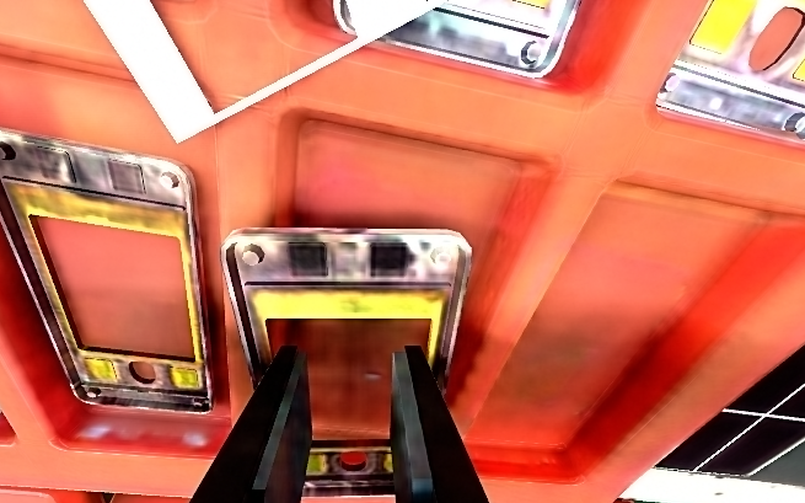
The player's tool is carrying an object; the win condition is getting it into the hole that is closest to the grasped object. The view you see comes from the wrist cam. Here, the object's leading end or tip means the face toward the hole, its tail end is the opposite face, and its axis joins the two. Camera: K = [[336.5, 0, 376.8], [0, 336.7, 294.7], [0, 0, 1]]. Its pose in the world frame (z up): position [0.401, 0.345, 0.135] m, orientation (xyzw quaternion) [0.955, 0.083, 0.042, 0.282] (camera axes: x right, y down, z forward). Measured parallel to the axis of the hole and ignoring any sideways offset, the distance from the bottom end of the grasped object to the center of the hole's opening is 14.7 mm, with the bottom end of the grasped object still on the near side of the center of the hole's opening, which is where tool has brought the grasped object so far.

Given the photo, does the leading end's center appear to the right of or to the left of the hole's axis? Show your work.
Leading end at (352, 390), hole at (373, 353)
Gap along the axis ≈ 14.7 mm
Pushed straight in, it lands at (353, 353)
Its miss has a component of 19.7 px left
Scale that way ≈ 3.21 px/mm
Offset = 19.7 / 3.21 = 6.1 mm
Answer: left
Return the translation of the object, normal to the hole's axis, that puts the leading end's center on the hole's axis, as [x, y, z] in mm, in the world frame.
[6.0, 1.0, 0.0]
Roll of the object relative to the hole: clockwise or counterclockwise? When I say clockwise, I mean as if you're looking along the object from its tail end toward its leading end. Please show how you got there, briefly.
Across its leading end, its midline runs from (261, 391) to (440, 390)
Matched to the hole, that would run from (260, 381) to (437, 399)
So it's rolled about 9° counterclockwise
Answer: counterclockwise
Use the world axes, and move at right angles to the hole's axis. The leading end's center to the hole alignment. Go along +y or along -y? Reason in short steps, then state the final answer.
Move right ≈ 6.1 mm, along [0.99, 0.16, 0.00]
Move to the far side ≈ -0.1 mm, along [0.16, -0.99, 0.00]
y: 6.1 × 0.16 + -0.1 × -0.99 = 1.1 mm
Answer: +y
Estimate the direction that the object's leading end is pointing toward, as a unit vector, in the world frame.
[0.00, 0.00, -1.00]
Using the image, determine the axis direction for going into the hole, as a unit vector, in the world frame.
[0.00, 0.00, -1.00]
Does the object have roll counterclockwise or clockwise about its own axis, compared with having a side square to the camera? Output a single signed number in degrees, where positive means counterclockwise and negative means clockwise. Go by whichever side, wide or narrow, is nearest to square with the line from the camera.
+2
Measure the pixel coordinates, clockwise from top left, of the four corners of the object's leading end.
(221, 224), (470, 227), (423, 482), (284, 484)
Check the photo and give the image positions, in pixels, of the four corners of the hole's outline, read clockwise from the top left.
(271, 101), (563, 160), (421, 472), (266, 461)
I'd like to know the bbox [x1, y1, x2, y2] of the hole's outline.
[266, 101, 563, 472]
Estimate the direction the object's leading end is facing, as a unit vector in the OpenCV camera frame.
[-0.03, -0.55, 0.84]
